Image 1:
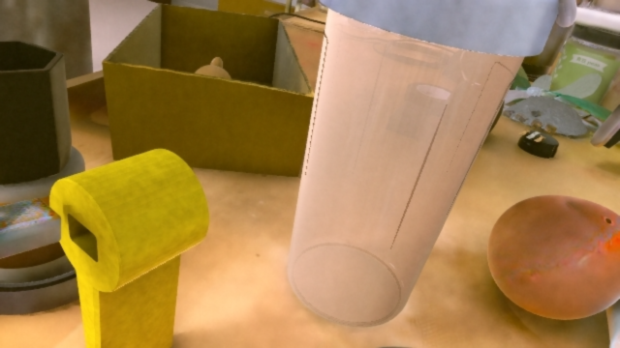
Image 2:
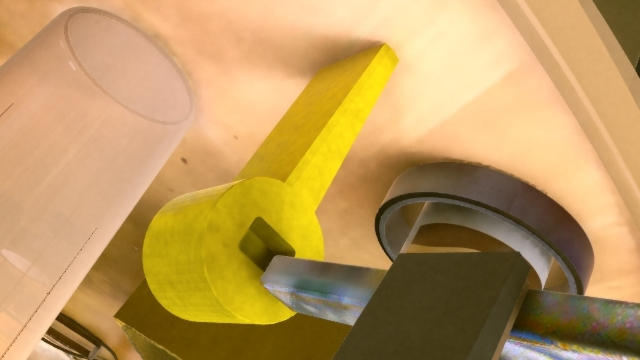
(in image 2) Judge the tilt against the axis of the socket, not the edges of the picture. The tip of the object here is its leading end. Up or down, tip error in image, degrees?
Up 7°

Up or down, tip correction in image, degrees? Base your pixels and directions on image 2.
Down 7°

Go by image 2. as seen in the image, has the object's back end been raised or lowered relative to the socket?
it's been lowered.

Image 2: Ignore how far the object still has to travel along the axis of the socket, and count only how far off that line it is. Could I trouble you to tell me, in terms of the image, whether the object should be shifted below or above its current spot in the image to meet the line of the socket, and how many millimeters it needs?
Above, 8.6 mm

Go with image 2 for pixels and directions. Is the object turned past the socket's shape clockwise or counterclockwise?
counterclockwise

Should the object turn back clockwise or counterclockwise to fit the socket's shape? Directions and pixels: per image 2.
clockwise

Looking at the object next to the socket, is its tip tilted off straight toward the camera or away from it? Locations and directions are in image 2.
Its tip is tilted off away from the camera.
